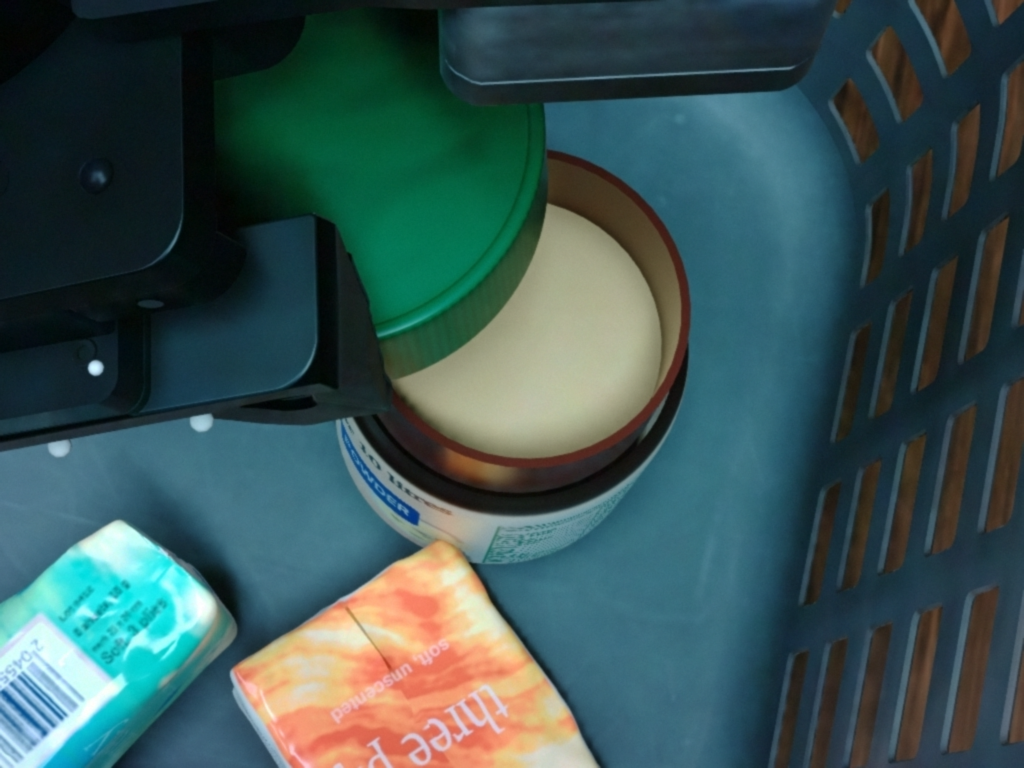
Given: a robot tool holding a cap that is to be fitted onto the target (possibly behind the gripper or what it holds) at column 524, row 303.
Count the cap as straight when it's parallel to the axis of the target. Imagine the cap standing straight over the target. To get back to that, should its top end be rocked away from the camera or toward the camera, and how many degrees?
Away from the camera, 2 degrees.
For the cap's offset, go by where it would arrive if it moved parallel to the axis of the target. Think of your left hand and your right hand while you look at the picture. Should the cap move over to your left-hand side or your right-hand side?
It should move over to the right-hand side.
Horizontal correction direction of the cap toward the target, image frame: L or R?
R
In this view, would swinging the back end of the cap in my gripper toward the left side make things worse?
Yes
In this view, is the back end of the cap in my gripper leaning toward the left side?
Yes
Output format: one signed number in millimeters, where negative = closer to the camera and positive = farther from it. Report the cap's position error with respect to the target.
5
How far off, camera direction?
5 mm too far from the camera.
